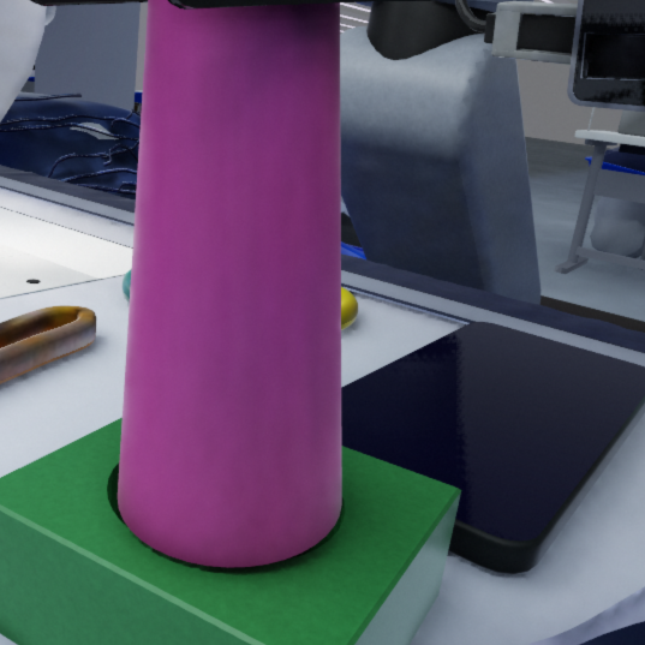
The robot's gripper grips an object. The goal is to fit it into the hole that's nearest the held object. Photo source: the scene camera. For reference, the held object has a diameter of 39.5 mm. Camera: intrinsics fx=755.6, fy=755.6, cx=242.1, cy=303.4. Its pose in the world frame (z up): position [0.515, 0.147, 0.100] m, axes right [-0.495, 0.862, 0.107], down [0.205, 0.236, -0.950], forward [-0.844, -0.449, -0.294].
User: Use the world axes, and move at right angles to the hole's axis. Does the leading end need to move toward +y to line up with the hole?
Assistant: no
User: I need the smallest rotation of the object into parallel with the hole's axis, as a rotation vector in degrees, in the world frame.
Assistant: [-2, -6, 0]
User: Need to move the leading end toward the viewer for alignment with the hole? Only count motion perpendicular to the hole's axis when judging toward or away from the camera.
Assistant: no
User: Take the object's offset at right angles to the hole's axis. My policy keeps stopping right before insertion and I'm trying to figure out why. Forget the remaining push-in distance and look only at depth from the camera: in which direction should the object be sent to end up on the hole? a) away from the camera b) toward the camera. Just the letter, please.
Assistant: a
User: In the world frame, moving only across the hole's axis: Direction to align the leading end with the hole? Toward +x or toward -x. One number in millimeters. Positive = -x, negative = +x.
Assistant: 4.2
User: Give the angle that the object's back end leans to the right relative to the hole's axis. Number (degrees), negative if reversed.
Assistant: -4
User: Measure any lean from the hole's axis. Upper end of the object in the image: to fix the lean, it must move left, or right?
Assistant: right
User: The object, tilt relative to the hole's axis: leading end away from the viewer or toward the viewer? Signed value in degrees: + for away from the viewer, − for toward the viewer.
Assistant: 4
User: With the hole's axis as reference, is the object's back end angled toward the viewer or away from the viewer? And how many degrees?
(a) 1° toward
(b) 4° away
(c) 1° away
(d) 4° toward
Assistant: d
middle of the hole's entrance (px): [226, 489]
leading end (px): [230, 491]
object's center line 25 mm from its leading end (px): [233, 364]
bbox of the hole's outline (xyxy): [106, 434, 344, 564]
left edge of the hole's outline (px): [109, 475]
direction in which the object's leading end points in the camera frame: [-0.03, 0.93, 0.36]
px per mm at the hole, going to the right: 5.4
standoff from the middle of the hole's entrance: 2.8 mm
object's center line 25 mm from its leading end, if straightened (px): [245, 360]
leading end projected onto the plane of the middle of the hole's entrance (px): [228, 505]
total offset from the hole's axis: 5.1 mm
